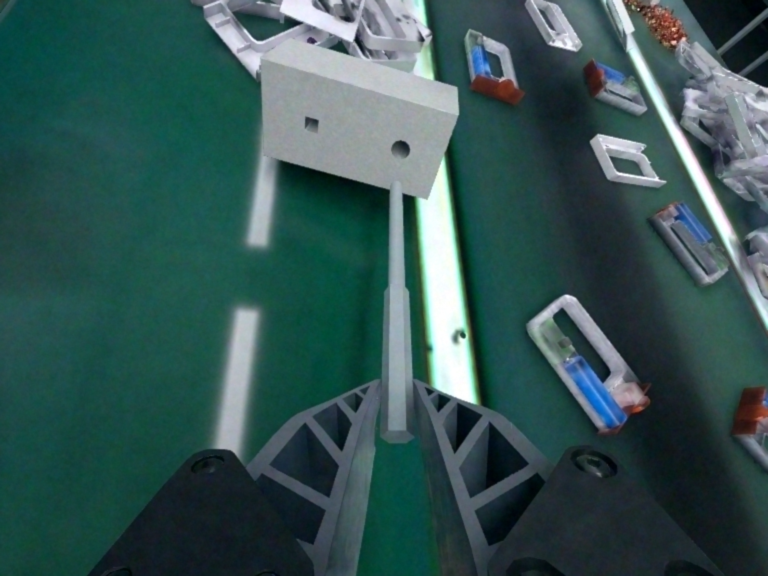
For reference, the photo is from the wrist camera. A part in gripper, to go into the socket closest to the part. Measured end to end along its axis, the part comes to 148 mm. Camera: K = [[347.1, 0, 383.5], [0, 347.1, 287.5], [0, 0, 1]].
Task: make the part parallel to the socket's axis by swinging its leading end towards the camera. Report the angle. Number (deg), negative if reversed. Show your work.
Leading end at [395, 186]
50 mm back along its center line: [396, 236]
If it were straight, that would be at [385, 237]
The difference has a component of 3.2 px closer to the camera
At about 1.65 px/mm, that's 3.2 / 1.65 = 1.9 mm
Its back end leans asin(1.9 / 50) = 2° that way, so its leading end points farther from the camera
Answer: 2

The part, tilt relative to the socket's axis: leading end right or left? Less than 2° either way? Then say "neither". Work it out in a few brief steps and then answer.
Leading end at [395, 186]
50 mm back along its center line: [396, 236]
If it were straight, that would be at [385, 237]
The difference has a component of 10.5 px right
At about 2.04 px/mm, that's 10.5 / 2.04 = 5.1 mm
Its back end leans asin(5.1 / 50) = 6° that way, so its leading end points left
Answer: left

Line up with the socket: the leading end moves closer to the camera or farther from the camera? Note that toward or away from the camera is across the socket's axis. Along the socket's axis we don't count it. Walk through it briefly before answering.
Leading end at [395, 186], socket at [400, 149]
Gap along the axis ≈ 29.4 mm
Pushed straight in, it lands at [400, 163]
Its miss has a component of 13.5 px farther from the camera
Scale that way ≈ 1.51 px/mm
Offset = 13.5 / 1.51 = 8.9 mm
Answer: closer

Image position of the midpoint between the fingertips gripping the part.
[396, 385]

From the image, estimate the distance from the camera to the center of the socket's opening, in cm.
23.6 cm

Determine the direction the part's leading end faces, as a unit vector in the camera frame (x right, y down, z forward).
[0.02, -0.70, 0.72]

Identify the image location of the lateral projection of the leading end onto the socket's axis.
[395, 171]

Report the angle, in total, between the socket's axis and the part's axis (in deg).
6°
